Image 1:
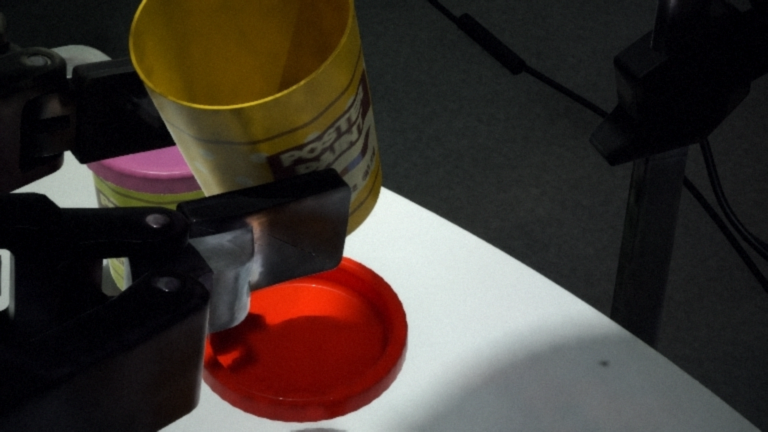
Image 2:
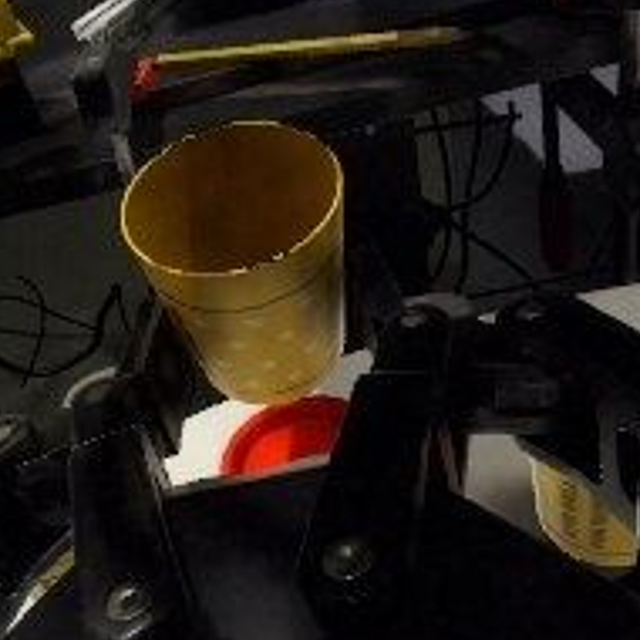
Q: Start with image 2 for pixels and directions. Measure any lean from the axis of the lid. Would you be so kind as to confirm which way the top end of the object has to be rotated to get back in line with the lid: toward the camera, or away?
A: Away

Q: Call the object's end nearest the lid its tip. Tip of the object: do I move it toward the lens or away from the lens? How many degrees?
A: Toward the lens, 15.2°

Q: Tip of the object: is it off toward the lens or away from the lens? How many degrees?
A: Away from the lens, 15.2°

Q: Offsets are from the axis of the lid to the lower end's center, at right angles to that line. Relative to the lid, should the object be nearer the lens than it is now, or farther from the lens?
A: Nearer

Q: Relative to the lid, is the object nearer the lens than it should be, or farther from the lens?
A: Farther
